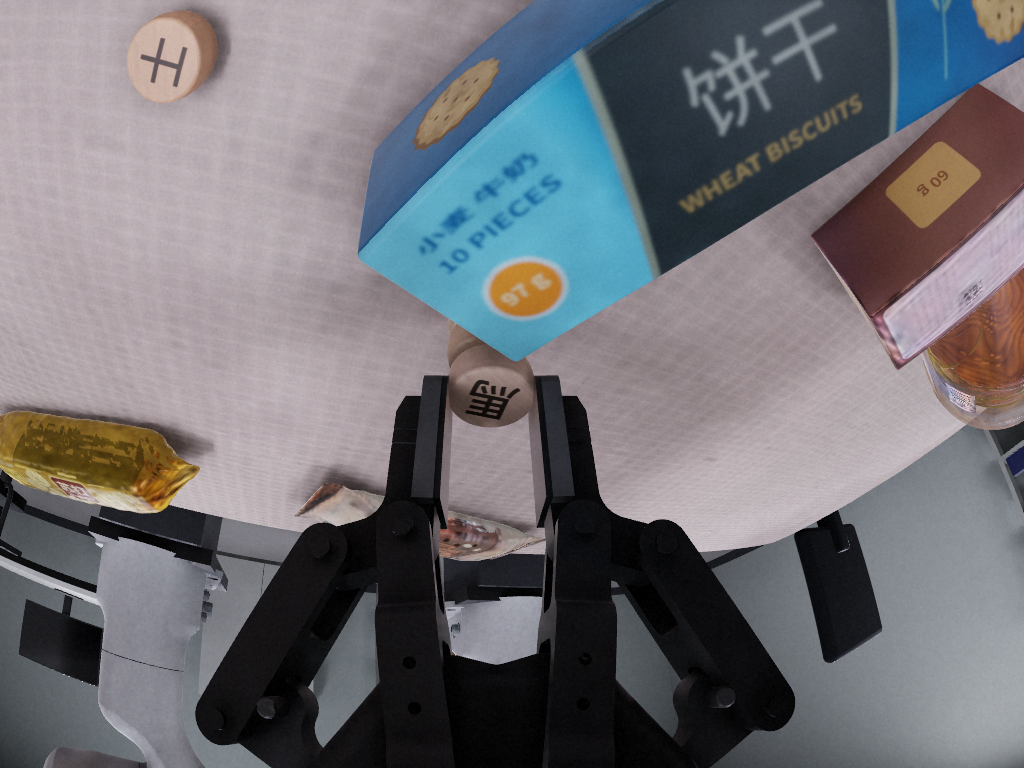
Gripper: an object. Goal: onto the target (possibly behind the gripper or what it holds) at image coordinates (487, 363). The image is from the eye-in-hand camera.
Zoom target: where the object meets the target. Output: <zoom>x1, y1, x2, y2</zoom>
<zoom>400, 280, 540, 420</zoom>
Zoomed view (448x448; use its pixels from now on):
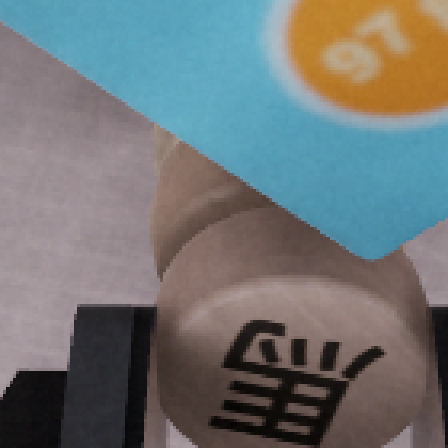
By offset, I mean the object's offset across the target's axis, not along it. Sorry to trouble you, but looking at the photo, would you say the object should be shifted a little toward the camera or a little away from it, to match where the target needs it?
away
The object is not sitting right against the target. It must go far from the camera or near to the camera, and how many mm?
Far from the camera, by 3 mm.
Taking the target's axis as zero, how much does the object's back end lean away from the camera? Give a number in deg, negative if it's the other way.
-9
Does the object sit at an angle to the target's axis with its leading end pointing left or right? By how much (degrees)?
right, 2°
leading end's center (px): (290, 303)
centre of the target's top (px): (281, 266)
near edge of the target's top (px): (276, 180)
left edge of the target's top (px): (154, 274)
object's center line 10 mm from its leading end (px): (292, 381)
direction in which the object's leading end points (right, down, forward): [-0.05, -0.69, 0.72]
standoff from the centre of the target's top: 7 mm
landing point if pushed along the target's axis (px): (287, 249)
